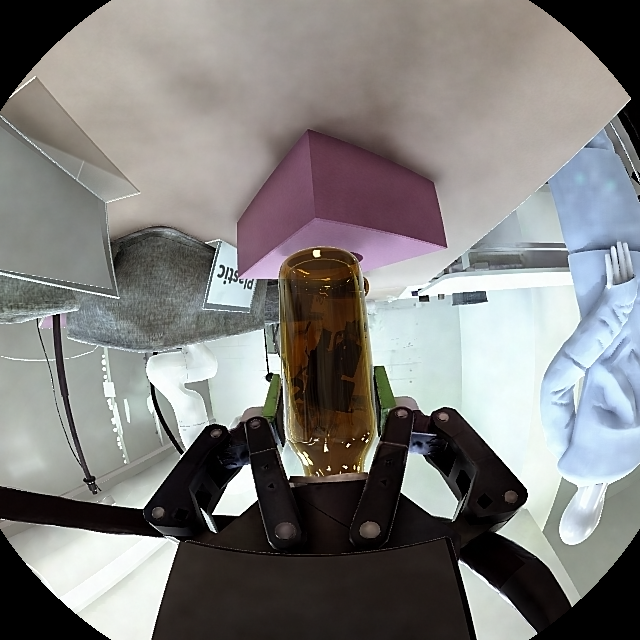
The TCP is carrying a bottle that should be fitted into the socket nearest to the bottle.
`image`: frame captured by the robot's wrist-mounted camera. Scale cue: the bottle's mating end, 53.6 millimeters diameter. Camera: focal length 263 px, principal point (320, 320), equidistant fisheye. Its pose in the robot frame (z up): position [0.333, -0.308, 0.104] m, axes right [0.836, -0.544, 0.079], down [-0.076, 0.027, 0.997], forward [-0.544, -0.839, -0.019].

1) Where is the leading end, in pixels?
(319, 264)
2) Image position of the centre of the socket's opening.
(325, 261)
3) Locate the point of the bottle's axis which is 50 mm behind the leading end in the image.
(325, 340)
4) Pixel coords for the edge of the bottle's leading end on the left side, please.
(282, 268)
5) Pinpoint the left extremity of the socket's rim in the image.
(287, 265)
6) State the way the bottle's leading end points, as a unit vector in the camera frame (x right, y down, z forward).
[-0.07, -0.96, 0.28]
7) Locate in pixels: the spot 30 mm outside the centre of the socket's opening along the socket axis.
(328, 300)
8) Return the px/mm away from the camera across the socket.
0.3
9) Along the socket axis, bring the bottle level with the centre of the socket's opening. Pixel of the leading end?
(318, 251)
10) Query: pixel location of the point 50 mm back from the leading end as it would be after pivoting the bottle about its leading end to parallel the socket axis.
(325, 342)
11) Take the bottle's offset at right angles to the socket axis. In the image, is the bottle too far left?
Yes
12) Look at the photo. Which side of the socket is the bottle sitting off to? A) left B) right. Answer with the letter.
A
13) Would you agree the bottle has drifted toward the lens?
Yes
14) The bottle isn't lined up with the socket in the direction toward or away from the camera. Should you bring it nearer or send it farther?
Farther
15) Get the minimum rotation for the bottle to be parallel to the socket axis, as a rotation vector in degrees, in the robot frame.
[13, -8, 0]
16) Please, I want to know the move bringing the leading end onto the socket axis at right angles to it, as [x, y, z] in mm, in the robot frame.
[-12.5, -28.4, 0.0]
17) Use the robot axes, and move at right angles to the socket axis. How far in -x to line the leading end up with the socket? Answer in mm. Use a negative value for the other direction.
13
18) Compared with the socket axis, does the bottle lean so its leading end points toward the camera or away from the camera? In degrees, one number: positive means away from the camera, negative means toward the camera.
15
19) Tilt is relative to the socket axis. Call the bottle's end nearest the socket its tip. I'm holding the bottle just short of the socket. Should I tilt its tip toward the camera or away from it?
Toward the camera.
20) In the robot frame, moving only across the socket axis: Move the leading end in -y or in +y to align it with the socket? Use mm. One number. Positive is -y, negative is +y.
28
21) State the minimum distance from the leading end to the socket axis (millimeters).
31 mm
